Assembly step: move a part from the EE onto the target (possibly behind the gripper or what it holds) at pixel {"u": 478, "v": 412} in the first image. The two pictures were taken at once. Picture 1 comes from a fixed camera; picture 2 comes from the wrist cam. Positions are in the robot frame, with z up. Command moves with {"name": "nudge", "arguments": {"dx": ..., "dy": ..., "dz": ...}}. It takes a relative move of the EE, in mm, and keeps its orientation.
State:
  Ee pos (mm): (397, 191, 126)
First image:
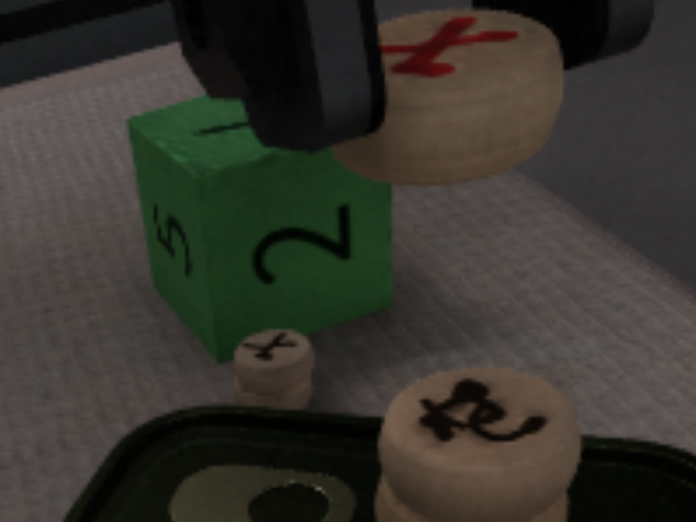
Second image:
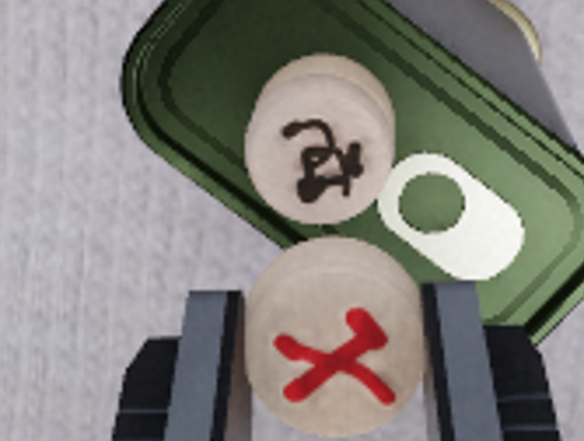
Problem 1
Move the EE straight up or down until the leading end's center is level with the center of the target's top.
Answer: {"name": "nudge", "arguments": {"dx": 0, "dy": 0, "dz": -34}}
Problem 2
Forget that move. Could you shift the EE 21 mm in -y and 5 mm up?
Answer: {"name": "nudge", "arguments": {"dx": 0, "dy": -21, "dz": 5}}
